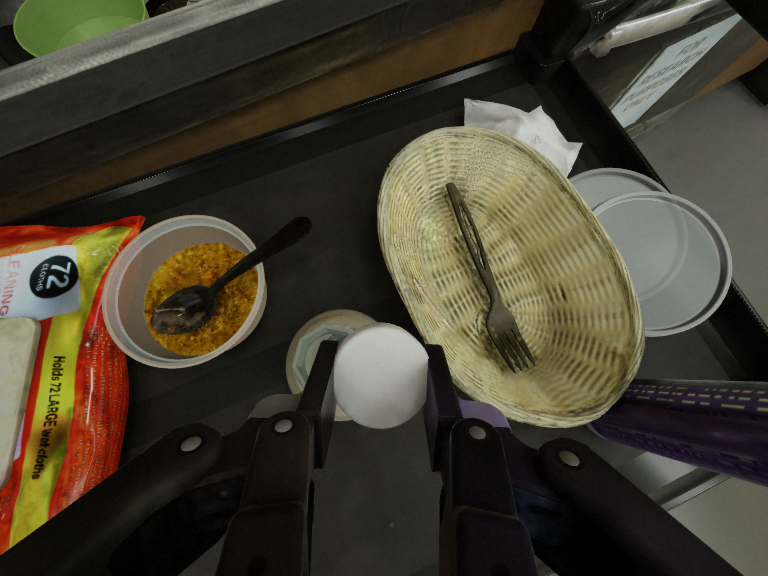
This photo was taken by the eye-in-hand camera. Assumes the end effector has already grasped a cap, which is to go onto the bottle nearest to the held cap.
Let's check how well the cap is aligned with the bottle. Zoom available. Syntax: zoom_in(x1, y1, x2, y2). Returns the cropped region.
zoom_in(310, 246, 640, 576)
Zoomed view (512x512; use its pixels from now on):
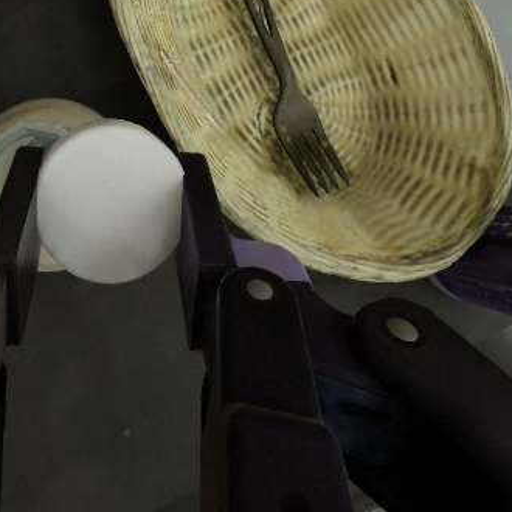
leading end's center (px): (108, 189)
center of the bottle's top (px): (28, 176)
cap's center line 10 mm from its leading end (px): (111, 199)
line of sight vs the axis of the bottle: 9 degrees
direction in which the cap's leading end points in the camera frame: [-0.07, 0.04, 1.00]
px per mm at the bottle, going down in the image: 4.0

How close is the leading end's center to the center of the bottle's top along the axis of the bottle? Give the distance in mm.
Can't tell exactly when looking along the axis: about 0 to 11 mm. A look from the side would settle it.
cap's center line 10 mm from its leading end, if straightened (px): (108, 189)
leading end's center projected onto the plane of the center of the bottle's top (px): (108, 190)

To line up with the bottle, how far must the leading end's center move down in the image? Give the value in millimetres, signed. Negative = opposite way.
-3.4

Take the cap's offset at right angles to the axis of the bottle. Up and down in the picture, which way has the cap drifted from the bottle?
Down

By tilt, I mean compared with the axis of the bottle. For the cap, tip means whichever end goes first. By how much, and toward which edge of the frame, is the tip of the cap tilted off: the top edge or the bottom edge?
13° toward the top edge
